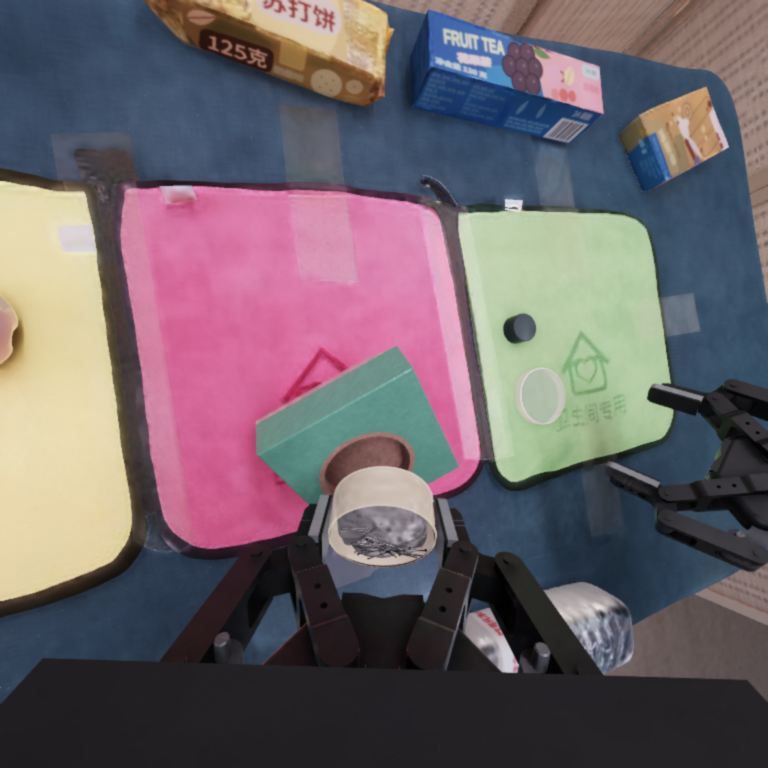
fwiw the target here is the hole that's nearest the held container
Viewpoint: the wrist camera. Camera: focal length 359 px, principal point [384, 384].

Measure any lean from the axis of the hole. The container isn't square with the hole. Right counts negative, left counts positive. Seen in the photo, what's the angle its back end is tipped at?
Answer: 18°
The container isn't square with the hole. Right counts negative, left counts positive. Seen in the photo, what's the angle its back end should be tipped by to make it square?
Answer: -18°
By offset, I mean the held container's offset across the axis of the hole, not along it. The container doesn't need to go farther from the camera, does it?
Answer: Yes, it does.
